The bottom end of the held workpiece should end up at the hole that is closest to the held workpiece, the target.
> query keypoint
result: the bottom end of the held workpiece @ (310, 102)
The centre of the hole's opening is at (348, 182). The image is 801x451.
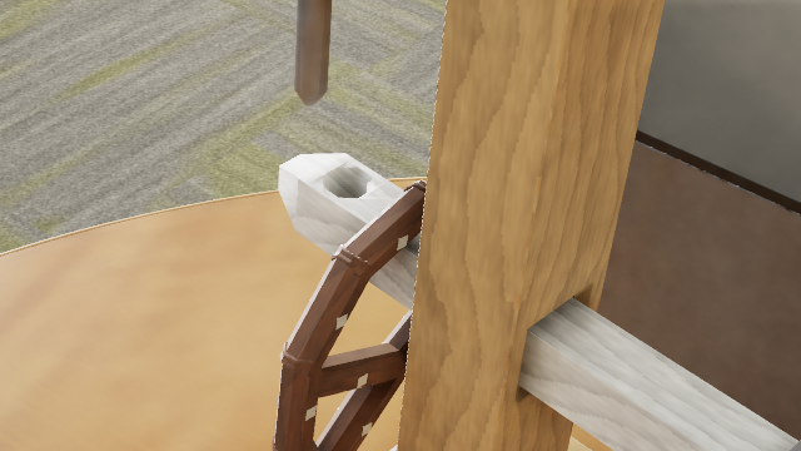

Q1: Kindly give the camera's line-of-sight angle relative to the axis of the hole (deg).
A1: 53.1

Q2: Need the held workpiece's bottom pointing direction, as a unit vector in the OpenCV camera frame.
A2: [-0.08, 0.73, 0.68]

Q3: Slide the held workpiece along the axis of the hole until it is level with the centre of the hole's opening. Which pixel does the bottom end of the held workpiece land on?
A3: (307, 168)

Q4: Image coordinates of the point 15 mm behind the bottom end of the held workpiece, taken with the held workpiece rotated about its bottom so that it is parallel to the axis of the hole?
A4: (313, 32)

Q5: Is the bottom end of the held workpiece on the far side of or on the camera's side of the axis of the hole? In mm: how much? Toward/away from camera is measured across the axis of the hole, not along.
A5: 3.7 mm to the far side

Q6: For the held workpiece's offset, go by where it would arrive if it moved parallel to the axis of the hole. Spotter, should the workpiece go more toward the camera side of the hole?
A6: Yes

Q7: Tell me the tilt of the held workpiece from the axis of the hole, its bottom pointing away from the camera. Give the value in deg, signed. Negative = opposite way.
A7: 4.3

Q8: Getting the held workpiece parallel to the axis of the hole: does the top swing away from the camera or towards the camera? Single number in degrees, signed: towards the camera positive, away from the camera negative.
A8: -4.3
